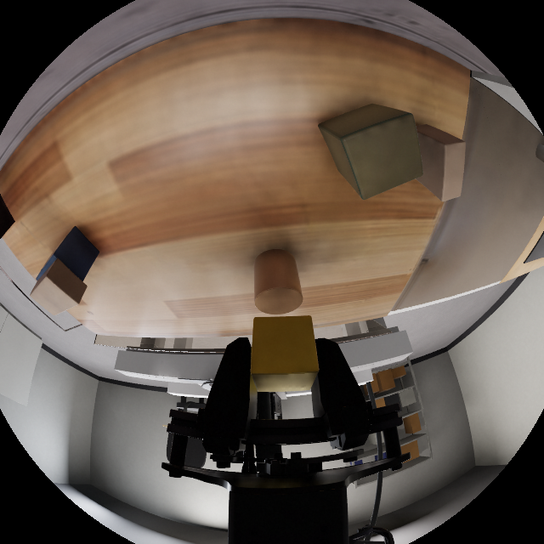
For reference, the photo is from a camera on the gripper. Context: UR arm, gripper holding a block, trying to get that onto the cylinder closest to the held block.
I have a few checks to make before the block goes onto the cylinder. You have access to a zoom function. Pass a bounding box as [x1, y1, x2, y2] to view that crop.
[200, 240, 370, 410]
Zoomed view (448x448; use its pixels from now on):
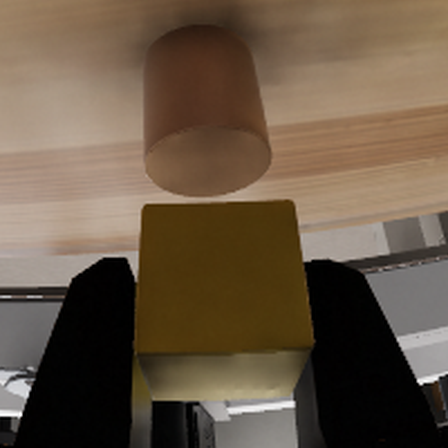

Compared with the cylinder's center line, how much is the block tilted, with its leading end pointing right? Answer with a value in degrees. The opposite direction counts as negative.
3.1

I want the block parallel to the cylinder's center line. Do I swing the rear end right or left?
Right

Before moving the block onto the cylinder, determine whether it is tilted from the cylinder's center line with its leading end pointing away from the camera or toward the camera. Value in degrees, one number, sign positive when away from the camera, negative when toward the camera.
6.1
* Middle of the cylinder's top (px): (209, 166)
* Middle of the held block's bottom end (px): (217, 242)
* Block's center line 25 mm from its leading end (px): (222, 360)
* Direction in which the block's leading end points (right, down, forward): [-0.01, -0.67, 0.74]
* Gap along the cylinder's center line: 18 mm
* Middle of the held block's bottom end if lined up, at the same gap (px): (217, 242)
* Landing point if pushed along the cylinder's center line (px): (209, 166)
